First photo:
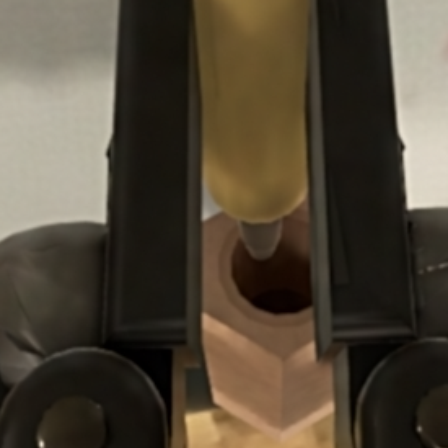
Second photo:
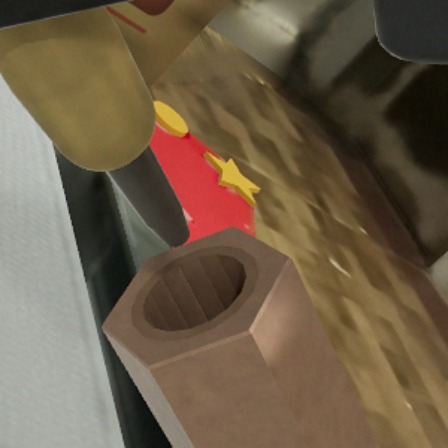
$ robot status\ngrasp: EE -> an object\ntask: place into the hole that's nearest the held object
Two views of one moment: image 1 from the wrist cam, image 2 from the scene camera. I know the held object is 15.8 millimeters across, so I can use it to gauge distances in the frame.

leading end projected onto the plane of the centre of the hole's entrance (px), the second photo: [210, 298]
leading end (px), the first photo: [261, 249]
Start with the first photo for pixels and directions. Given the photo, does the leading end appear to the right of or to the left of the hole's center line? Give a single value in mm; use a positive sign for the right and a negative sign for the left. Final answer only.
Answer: -3.2
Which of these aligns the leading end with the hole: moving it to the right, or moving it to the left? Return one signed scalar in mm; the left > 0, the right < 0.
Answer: -3.2
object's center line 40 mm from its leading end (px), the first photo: [253, 83]
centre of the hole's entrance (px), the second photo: [193, 291]
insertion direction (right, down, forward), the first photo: [0.00, 0.57, 0.82]
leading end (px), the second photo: [179, 239]
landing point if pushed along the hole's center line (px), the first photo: [262, 278]
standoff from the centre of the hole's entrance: 11.4 mm
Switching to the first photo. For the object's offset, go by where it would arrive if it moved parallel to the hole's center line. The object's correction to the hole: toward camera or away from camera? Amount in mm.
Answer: Away from camera, 2.4 mm.
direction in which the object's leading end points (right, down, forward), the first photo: [0.01, 0.63, 0.78]
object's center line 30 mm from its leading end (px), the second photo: [72, 71]
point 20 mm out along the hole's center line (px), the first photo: [283, 208]
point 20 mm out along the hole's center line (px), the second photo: [138, 187]
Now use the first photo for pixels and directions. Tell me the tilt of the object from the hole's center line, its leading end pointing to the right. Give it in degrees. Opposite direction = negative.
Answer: +1
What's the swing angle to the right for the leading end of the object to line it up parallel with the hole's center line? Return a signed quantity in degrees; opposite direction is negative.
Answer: -1
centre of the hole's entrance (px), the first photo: [282, 264]
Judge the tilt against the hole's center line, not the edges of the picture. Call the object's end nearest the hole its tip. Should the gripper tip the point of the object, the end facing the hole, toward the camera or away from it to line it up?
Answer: Away from it
